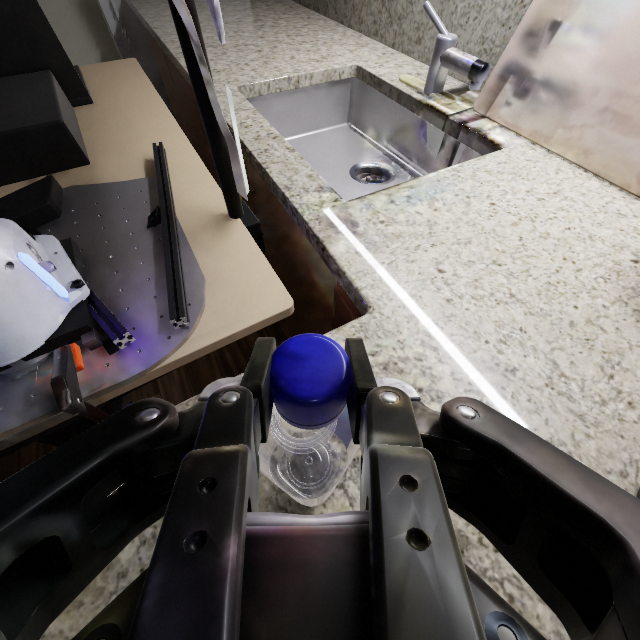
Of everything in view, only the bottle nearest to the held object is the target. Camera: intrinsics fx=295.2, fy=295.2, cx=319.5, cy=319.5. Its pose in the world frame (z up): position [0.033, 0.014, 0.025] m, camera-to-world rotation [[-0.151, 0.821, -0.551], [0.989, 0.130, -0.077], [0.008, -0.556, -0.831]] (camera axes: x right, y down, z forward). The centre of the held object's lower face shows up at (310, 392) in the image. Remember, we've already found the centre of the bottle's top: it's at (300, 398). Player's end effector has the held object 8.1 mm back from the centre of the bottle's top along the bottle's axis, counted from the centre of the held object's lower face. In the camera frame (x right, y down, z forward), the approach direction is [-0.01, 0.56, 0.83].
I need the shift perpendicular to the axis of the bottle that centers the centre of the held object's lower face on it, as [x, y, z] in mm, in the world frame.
[0.5, -4.8, 0.0]
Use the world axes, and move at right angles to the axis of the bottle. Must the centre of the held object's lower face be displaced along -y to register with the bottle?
yes
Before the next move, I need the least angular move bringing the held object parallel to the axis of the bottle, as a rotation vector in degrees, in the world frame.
[-1, 6, 0]
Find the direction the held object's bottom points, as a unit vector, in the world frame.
[0.10, 0.02, -0.99]
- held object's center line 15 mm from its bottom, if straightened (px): (310, 378)
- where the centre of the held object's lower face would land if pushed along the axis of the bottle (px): (311, 399)
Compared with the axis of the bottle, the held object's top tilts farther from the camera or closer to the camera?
farther
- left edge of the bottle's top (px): (271, 402)
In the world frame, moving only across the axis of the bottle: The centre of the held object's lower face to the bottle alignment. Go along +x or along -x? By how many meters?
0.0005 m +x
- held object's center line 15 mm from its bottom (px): (309, 374)
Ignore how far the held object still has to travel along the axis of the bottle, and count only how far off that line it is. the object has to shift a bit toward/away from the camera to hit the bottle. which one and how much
away, 0.8 mm
